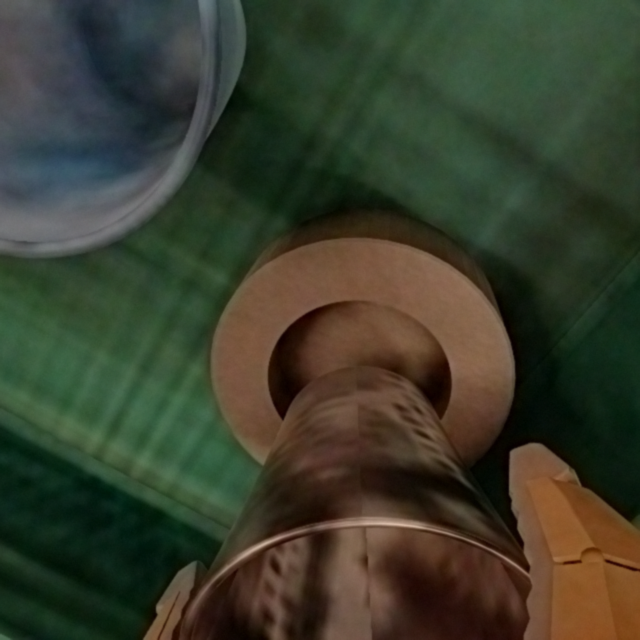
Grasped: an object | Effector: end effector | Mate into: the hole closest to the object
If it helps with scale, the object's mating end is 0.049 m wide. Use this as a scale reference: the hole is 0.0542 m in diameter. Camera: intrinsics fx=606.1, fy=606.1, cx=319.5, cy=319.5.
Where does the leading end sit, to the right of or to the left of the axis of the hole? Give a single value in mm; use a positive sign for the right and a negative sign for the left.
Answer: 2.2
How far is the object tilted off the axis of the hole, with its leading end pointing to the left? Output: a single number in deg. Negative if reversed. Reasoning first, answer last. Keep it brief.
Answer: Leading end at (360, 428)
50 mm back along its center line: (366, 557)
If it were straight, that would be at (345, 558)
The difference has a component of 20.7 px to the right
At about 4.51 px/mm, that's 20.7 / 4.51 = 4.6 mm
Its back end leans asin(4.6 / 50) = 5° that way, so its leading end points to the left
Final answer: 5
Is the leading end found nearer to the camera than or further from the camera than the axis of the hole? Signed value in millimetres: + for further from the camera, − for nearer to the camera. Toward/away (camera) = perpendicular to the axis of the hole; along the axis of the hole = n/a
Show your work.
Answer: Leading end at (360, 428), hole at (357, 384)
Gap along the axis ≈ 3.9 mm
Pushed straight in, it lands at (360, 420)
Its miss has a component of 35.4 px further from the camera
Scale that way ≈ 2.83 px/mm
Offset = 35.4 / 2.83 = 12.5 mm
Final answer: 12.5
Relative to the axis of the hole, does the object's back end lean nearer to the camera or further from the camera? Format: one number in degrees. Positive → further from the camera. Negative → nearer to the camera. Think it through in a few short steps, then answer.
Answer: If it were straight, the object would be seen about 35° from end-on
It's seen about 34° from end-on
Its back end leans 35 - 34 = 1° nearer to the camera, so its leading end points further from the camera
Final answer: -1
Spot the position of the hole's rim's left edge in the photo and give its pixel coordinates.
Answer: (267, 373)
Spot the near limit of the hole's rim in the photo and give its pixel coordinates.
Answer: (367, 300)
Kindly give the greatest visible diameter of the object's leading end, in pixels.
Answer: 147
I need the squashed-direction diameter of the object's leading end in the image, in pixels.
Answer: 123
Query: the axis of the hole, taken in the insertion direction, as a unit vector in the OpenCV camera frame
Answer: [0.12, -0.42, 0.90]
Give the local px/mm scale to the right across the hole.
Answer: 3.4
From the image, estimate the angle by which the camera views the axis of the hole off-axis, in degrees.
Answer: 31
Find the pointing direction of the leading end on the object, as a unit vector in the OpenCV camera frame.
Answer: [0.03, -0.41, 0.91]
